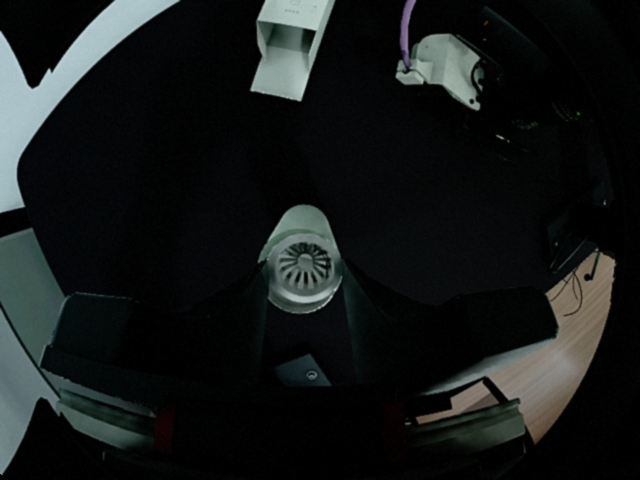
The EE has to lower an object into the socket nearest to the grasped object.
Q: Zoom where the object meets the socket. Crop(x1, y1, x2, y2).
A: crop(250, 110, 470, 330)
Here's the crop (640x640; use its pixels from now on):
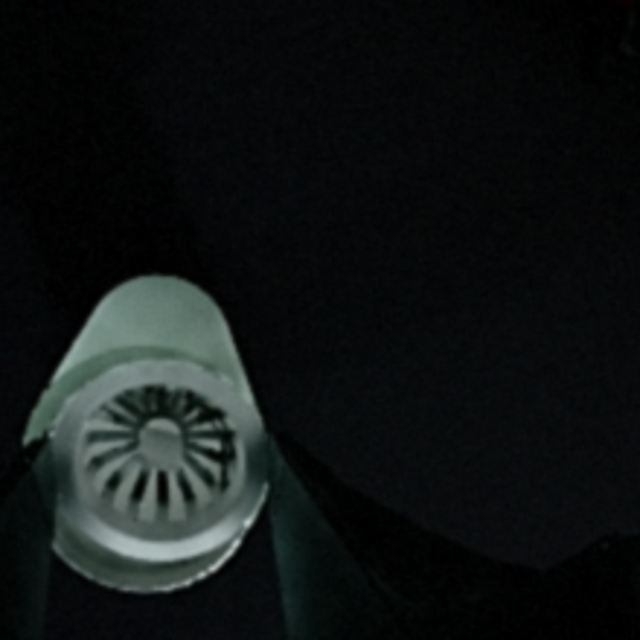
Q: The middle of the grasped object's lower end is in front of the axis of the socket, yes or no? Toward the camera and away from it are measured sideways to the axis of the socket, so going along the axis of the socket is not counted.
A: yes
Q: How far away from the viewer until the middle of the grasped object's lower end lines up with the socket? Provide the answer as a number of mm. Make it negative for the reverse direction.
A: 15.7
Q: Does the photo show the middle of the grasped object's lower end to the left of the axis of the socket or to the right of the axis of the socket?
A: right
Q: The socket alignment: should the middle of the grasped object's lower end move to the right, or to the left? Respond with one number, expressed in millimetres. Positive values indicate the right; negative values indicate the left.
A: -3.1
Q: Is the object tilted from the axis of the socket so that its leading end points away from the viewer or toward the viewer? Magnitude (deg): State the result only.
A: toward, 4 degrees
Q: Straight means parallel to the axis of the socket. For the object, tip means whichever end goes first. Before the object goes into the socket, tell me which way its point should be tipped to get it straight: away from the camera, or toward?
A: Away
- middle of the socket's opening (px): (142, 494)
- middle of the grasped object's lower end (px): (161, 433)
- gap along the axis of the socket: 3.5 mm
